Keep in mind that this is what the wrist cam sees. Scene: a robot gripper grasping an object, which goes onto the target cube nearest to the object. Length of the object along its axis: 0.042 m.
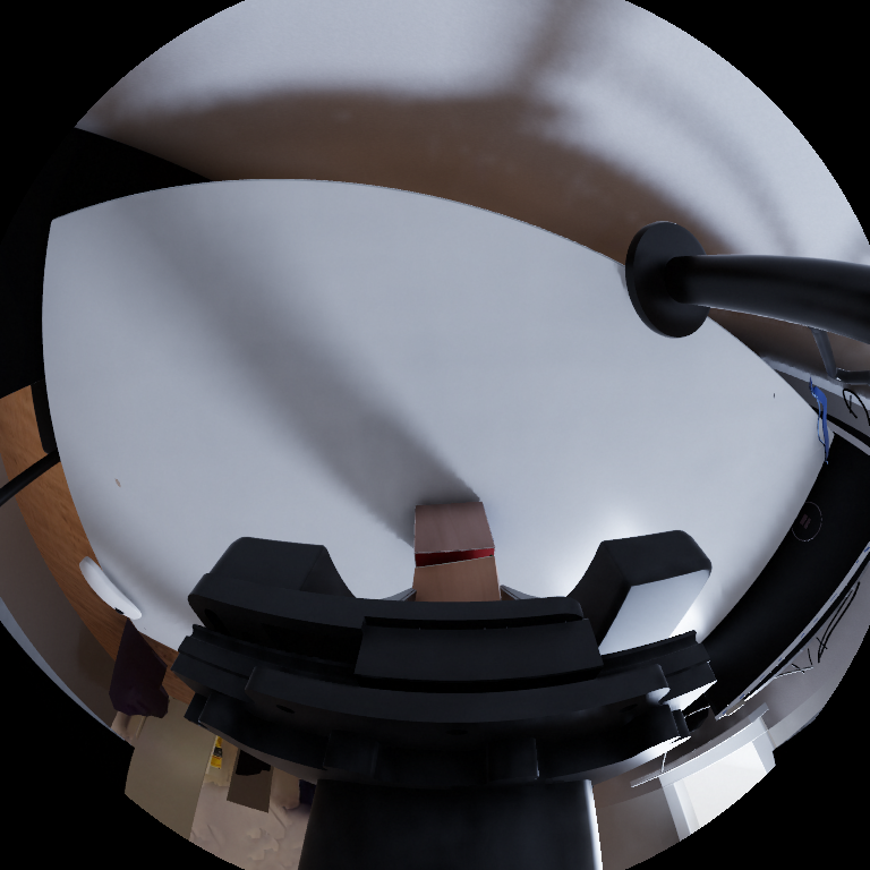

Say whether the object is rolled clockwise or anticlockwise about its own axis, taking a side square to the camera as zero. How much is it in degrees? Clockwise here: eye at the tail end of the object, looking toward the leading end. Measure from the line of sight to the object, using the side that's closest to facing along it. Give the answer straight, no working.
anticlockwise, 10°
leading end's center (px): (461, 585)
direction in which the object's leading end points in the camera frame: [0.05, -0.39, 0.92]
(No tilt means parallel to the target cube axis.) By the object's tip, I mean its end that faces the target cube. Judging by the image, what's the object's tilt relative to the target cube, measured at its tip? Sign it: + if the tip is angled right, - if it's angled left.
5°
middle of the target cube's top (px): (455, 577)
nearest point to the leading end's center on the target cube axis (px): (456, 586)
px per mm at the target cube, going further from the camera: 1.2
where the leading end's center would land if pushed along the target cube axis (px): (460, 576)
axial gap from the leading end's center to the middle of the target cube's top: 6.3 mm
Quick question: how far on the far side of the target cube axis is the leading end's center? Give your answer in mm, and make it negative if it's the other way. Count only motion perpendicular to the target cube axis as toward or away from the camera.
-0.2
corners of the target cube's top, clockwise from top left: (413, 552), (496, 546), (490, 597), (419, 603)
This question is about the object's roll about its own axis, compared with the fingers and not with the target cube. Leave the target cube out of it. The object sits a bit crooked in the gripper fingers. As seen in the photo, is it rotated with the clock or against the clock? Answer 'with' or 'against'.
against
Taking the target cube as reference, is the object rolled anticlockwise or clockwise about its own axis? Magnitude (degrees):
anticlockwise, 12°
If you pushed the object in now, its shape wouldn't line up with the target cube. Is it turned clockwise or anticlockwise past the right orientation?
It's turned anticlockwise past it.
